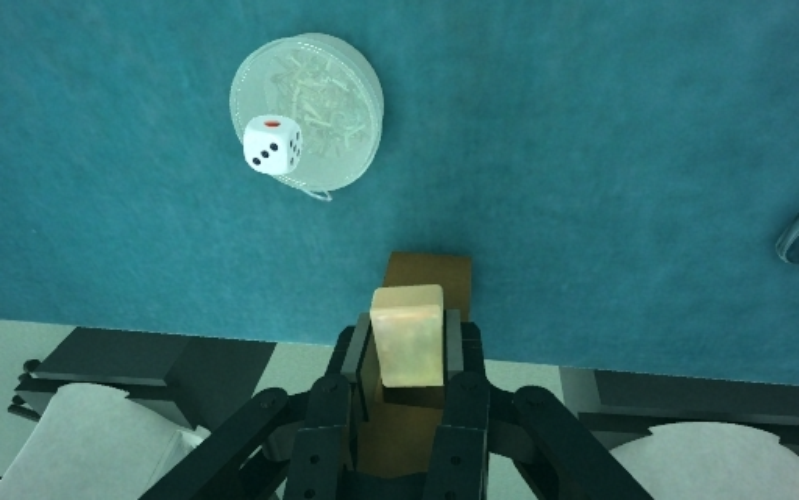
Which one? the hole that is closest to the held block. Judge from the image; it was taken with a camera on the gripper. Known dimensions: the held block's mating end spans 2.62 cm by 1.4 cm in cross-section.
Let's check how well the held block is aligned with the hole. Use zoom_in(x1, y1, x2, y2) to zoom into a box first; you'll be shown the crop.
zoom_in(310, 280, 500, 470)
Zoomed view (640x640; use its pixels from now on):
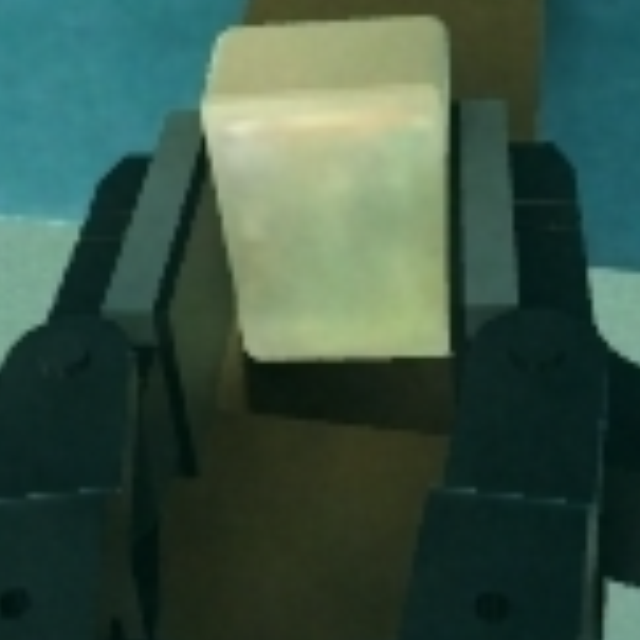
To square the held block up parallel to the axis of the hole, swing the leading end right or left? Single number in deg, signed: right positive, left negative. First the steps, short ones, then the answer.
Leading end at (353, 321)
30 mm back along its center line: (330, 142)
If it were straight, that would be at (352, 155)
The difference has a component of 22.3 px left
At about 8.89 px/mm, that's 22.3 / 8.89 = 2.5 mm
Its tail end leans asin(2.5 / 30) = 5° that way, so its leading end points right
Final answer: -5
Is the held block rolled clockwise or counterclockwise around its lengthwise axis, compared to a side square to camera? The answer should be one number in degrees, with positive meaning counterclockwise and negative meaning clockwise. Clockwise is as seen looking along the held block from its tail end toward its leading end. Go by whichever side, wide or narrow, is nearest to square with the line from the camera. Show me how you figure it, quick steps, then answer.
Across its leading end, its midline runs from (253, 321) to (456, 320)
Square to the camera, that would run from (252, 334) to (454, 308)
So it's rolled about 9° clockwise
Final answer: -9
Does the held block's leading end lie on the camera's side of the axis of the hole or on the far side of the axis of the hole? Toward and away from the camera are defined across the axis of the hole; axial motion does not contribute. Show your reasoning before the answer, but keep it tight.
Leading end at (353, 321), hole at (341, 364)
Gap along the axis ≈ 2.4 mm
Pushed straight in, it lands at (353, 332)
Its miss has a component of 31.5 px away from the camera
Scale that way ≈ 6.79 px/mm
Offset = 31.5 / 6.79 = 4.6 mm
Final answer: far side
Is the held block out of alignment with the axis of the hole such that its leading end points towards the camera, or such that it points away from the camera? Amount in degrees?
4 degrees towards
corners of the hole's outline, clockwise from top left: (238, 297), (463, 321), (454, 438), (212, 409)
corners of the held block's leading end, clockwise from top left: (259, 279), (456, 278), (455, 365), (246, 365)
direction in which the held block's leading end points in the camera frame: [0.11, 0.83, 0.54]
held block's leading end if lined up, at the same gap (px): (341, 352)
